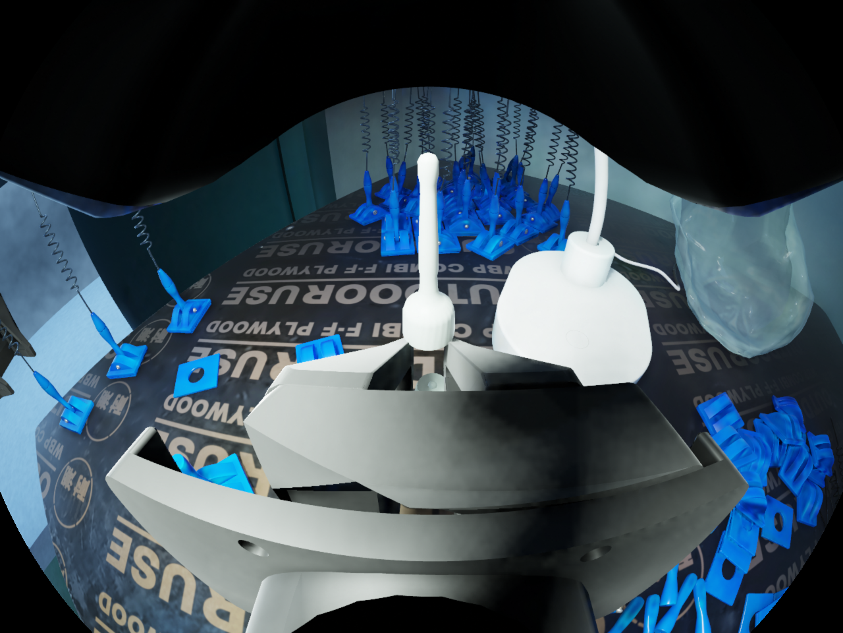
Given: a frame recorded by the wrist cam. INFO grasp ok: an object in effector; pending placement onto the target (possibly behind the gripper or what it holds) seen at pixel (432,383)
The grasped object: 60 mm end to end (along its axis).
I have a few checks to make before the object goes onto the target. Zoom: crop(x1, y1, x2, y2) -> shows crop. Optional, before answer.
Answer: crop(330, 270, 490, 430)
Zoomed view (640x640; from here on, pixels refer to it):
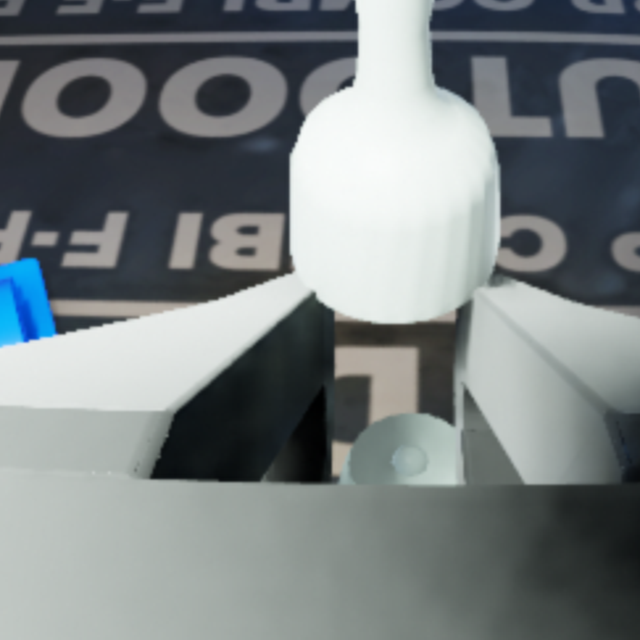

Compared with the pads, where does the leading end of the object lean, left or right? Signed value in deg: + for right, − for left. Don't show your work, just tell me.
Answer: 0

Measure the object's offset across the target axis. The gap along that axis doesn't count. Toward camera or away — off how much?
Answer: 2.1 mm toward the camera.

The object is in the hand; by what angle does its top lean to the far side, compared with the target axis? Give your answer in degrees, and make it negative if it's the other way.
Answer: 0

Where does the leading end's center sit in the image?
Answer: (394, 247)

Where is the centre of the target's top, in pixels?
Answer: (410, 452)

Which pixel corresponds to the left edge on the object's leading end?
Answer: (290, 246)

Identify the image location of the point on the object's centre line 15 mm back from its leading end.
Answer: (394, 114)

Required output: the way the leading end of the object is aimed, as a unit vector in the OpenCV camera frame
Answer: [0.01, 0.74, 0.68]

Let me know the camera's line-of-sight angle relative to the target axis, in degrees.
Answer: 35

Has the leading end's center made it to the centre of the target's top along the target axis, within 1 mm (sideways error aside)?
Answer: no

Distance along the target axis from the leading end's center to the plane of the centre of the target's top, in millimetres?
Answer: 33.7 mm

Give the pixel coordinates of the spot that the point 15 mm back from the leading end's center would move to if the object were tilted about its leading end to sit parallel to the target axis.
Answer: (393, 114)

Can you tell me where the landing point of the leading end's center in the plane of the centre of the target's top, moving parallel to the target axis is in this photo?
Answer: (394, 468)
